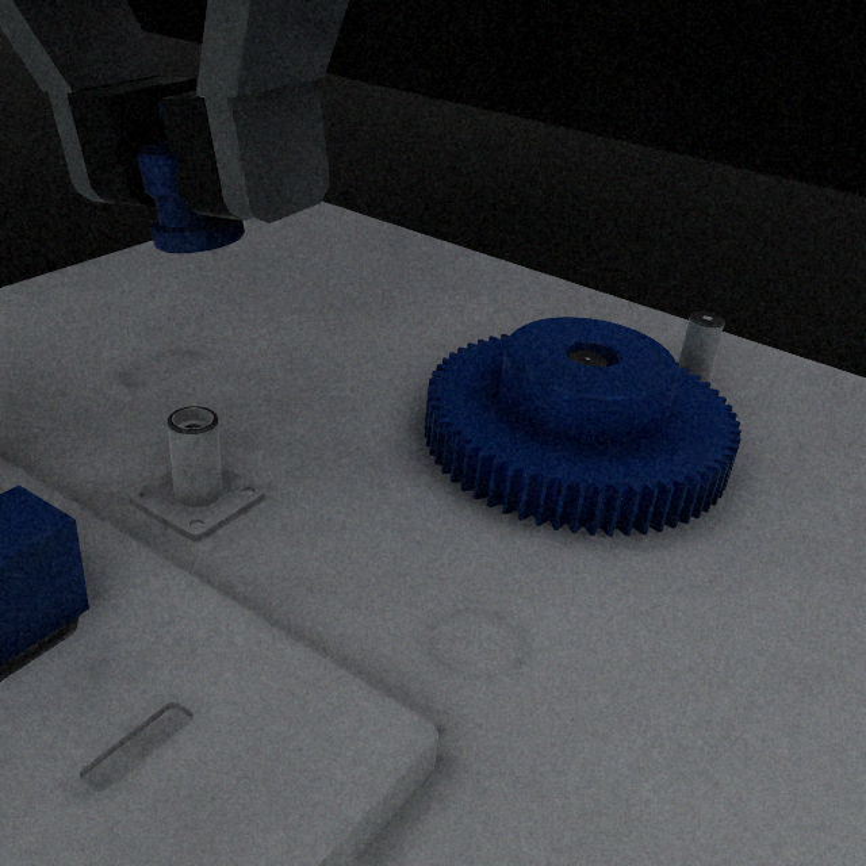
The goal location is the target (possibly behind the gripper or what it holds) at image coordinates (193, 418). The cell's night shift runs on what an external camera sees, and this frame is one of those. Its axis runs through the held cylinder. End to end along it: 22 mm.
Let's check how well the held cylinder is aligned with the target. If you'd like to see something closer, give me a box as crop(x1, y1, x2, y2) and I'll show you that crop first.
crop(70, 160, 390, 480)
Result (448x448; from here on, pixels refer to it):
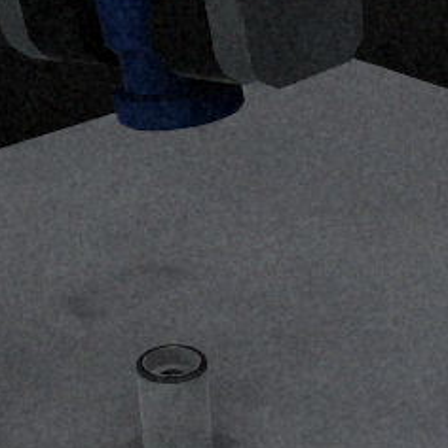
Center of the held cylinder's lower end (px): (182, 113)
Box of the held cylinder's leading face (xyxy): [118, 95, 245, 132]
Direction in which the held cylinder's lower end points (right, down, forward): [0.09, 0.87, 0.48]
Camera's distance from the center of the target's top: 16.0 cm
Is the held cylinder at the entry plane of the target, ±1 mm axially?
No
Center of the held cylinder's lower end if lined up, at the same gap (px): (158, 148)
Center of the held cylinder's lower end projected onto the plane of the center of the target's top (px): (193, 317)
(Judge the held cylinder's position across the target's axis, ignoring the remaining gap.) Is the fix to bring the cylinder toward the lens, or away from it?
Toward the lens, 10.4 mm.
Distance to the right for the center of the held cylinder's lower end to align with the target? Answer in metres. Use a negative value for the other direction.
-0.0029
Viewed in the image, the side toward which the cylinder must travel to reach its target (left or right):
Left
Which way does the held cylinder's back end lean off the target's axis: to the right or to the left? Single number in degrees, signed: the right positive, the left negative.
-9
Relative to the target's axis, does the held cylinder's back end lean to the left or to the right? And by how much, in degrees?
Left, 9°
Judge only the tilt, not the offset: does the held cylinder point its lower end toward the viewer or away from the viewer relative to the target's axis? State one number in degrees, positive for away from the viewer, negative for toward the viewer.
-6
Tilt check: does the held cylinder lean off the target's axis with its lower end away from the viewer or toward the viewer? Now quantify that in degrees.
Toward, 6°
